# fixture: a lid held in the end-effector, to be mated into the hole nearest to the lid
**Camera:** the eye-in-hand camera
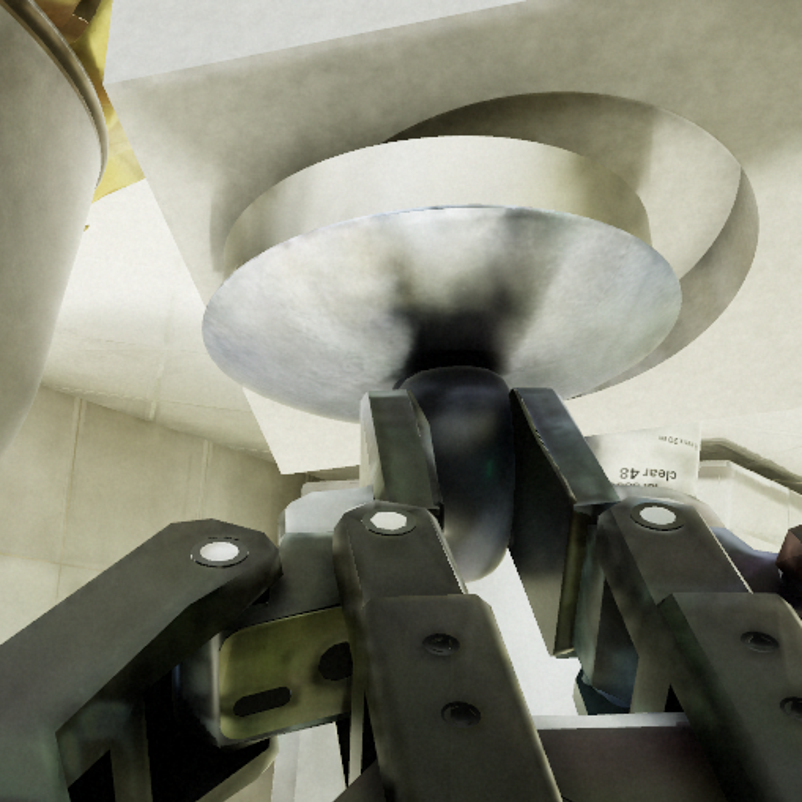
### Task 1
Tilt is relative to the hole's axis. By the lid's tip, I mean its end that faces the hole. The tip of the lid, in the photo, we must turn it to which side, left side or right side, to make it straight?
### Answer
left
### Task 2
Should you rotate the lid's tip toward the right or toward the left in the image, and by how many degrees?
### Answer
Toward the left, 1.8°
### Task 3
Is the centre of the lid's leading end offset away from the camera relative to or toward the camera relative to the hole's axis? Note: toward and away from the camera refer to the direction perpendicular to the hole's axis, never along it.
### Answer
toward
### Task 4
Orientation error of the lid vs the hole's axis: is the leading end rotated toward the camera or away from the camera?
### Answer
toward
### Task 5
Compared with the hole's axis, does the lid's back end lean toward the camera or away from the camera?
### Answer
away
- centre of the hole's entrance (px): (518, 277)
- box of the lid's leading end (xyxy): [223, 135, 648, 350]
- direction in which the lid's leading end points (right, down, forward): [-0.02, -0.95, 0.30]
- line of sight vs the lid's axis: 61.1°
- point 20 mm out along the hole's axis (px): (530, 369)
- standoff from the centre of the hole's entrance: 7.7 mm
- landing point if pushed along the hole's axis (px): (429, 226)
